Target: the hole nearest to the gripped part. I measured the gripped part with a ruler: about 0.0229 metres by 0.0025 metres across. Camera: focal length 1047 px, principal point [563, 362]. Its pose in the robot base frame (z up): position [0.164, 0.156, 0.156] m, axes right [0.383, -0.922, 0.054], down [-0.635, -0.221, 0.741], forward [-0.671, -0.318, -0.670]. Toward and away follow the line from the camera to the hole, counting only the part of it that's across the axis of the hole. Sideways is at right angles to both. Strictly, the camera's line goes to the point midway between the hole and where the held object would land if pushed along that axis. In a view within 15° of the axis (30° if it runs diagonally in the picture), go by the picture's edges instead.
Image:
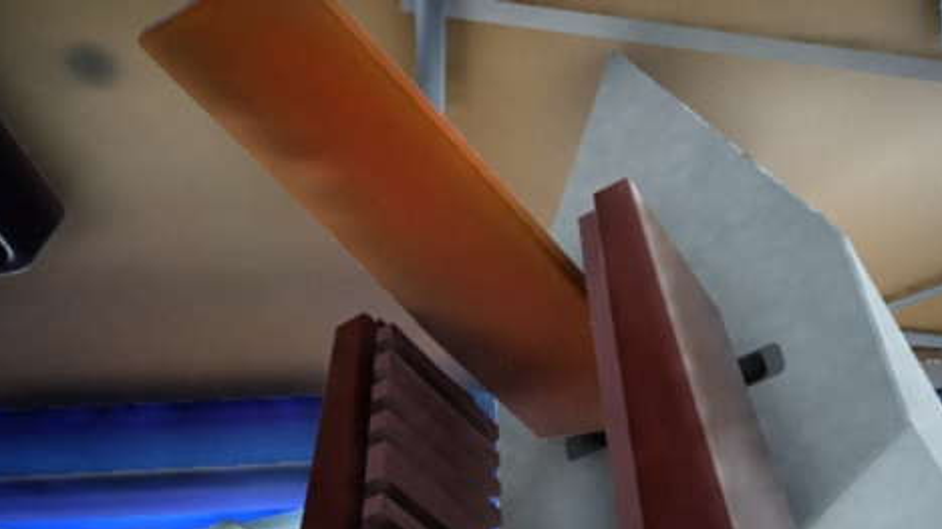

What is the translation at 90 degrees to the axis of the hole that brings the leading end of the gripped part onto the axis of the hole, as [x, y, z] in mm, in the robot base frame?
[4.9, -3.4, -0.8]

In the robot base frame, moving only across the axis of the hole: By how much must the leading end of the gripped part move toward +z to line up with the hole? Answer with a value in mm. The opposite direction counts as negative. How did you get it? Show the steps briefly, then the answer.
Move to the right ≈ 5.7 mm, along [0.73, -0.51, -0.45]
Move away from the viewer ≈ -1.9 mm, along [-0.37, 0.26, -0.89]
z: 5.7 × -0.45 + -1.9 × -0.89 = -0.9 mm
Final answer: -0.9

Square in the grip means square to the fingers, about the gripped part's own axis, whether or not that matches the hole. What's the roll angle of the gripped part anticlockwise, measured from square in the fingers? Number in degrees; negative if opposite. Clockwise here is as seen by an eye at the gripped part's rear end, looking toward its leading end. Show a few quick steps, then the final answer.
Across its leading end, its midline runs from [618, 431] to [622, 413]
Square in the fingers, that would run from [621, 430] to [619, 414]
So it's rolled about 19° clockwise
Final answer: -19

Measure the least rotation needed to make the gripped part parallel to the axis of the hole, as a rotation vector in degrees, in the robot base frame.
[1, 0, 0]

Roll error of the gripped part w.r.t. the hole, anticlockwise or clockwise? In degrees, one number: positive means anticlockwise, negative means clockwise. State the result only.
-17

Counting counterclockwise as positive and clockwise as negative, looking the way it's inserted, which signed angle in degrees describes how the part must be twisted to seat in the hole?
17°

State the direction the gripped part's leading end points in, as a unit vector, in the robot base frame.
[-0.57, -0.82, 0.01]
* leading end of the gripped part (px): [620, 422]
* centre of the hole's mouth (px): [669, 403]
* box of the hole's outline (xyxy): [579, 349, 768, 454]
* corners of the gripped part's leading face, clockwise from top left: [544, 425], [709, 399], [706, 418], [539, 442]
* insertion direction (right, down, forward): [0.53, 0.55, 0.65]
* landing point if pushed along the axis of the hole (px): [626, 428]
